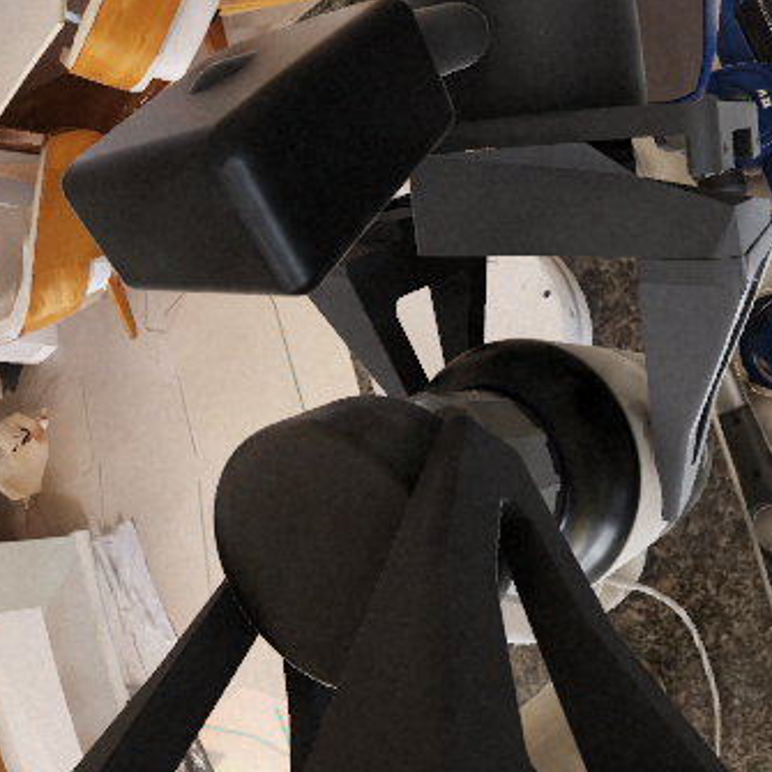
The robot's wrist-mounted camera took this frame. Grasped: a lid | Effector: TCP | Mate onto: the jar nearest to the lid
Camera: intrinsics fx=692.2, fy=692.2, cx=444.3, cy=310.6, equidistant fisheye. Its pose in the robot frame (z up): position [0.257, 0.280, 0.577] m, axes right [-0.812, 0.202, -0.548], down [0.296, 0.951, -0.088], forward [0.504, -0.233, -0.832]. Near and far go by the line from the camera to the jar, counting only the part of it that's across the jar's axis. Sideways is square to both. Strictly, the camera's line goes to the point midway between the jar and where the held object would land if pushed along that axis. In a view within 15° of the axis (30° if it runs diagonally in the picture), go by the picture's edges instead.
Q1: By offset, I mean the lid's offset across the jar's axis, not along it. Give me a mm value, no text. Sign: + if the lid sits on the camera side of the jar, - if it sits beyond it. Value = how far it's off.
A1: 4.1
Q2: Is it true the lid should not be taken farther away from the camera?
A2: No
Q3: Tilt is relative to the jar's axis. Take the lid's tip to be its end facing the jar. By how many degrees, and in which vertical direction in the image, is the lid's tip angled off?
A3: 12.7° up
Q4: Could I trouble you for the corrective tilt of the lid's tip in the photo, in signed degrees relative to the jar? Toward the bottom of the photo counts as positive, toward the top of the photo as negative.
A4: +12.7°
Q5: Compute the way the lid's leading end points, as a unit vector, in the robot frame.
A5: [0.06, -0.22, -0.97]
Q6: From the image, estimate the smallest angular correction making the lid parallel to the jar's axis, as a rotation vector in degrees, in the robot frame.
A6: [13, 4, 0]
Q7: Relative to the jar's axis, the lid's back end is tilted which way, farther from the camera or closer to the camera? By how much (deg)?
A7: closer, 3.1°
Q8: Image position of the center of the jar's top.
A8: (429, 494)
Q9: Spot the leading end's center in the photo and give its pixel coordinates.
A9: (391, 523)
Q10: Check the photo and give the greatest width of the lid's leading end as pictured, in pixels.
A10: 268 px
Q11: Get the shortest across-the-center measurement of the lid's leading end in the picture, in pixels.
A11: 209 px
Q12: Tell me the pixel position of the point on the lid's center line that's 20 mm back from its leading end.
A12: (324, 570)
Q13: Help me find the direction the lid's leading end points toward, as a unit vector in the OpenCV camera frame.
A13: [0.44, -0.10, 0.89]
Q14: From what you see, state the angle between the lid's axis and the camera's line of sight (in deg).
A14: 38.3°
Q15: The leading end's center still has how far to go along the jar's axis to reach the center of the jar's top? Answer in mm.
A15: 18.9 mm
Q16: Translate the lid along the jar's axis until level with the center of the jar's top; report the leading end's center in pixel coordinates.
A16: (450, 508)
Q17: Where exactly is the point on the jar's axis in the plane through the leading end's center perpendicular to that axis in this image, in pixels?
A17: (369, 507)
